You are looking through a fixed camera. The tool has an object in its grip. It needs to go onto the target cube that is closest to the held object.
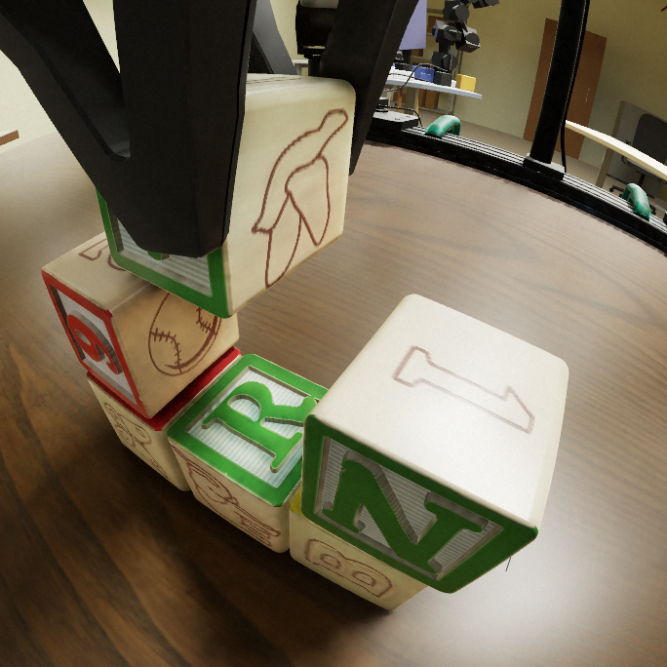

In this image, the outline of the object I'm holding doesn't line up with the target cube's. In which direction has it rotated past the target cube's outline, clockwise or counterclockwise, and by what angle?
Clockwise, 2°.
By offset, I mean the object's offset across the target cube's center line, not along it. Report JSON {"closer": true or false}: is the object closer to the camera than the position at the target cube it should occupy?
{"closer": false}
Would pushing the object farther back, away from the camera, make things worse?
Yes
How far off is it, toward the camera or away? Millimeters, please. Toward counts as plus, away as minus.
-13.4 mm
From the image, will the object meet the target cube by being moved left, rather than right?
No
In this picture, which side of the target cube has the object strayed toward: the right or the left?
It has strayed toward the left.
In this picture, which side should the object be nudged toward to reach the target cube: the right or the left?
It should be nudged toward the right.
